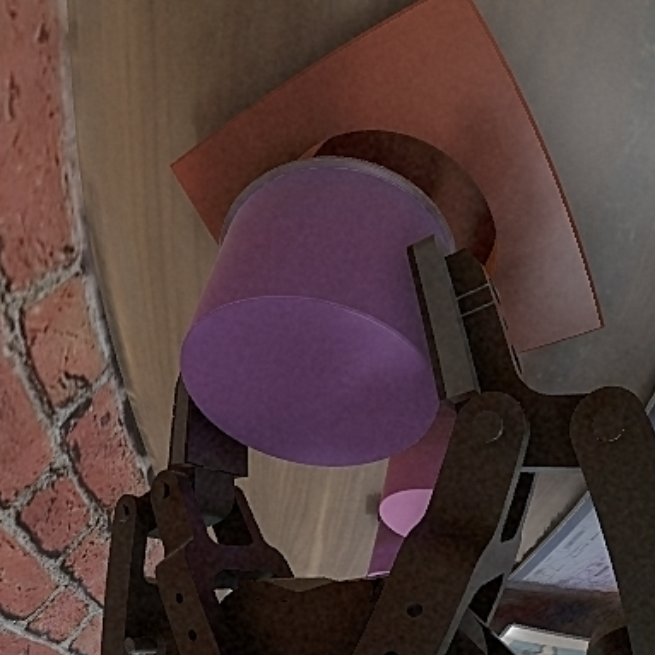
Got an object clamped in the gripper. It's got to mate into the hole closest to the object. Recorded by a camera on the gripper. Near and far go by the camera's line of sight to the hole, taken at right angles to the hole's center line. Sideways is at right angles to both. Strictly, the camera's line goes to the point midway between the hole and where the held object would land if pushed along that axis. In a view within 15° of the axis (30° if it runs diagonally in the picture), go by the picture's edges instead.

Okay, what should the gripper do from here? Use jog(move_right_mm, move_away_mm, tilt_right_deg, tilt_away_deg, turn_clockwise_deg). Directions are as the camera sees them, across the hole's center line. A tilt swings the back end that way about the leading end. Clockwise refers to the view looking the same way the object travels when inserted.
jog(7.7, -7.1, -12, 1, 0)
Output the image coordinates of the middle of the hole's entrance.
(378, 247)
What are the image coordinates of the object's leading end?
(336, 269)
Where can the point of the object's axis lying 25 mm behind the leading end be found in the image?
(323, 321)
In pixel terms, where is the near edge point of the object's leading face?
(395, 170)
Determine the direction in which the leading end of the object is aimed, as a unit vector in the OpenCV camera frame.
[0.18, -0.52, 0.84]
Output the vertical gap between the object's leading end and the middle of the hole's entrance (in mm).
13.3
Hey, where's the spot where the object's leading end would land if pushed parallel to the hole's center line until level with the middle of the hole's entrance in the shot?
(348, 250)
